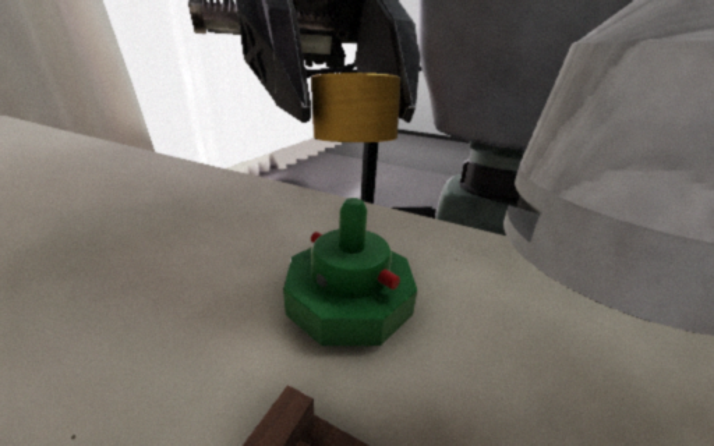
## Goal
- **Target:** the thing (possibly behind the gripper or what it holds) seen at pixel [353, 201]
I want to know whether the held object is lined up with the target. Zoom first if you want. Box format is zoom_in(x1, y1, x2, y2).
zoom_in(280, 70, 450, 240)
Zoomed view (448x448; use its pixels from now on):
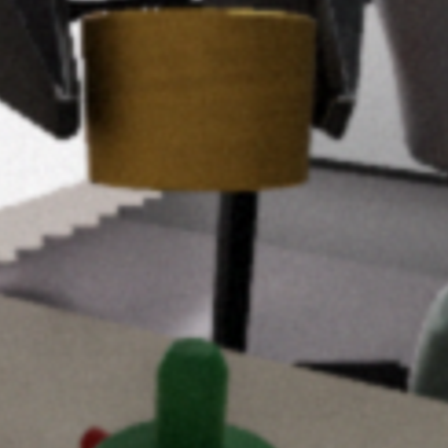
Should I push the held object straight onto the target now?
Not yet. Tilt the held object's back end 2° right and 7° toward the camera, pivoting on its lower end. Move the held object 7.3 mm toward the camera. Then push it straight on.
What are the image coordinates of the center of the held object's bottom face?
(197, 179)
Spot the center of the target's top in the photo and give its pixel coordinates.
(193, 346)
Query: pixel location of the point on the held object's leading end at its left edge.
(87, 178)
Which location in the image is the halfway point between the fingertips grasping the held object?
(210, 138)
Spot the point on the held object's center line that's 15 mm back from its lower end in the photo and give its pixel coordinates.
(198, 40)
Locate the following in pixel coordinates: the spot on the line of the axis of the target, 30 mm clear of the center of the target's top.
(206, 80)
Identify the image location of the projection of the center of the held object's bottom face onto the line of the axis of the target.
(201, 194)
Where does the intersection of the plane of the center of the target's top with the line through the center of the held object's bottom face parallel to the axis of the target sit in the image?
(191, 323)
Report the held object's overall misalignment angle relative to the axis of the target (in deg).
7°
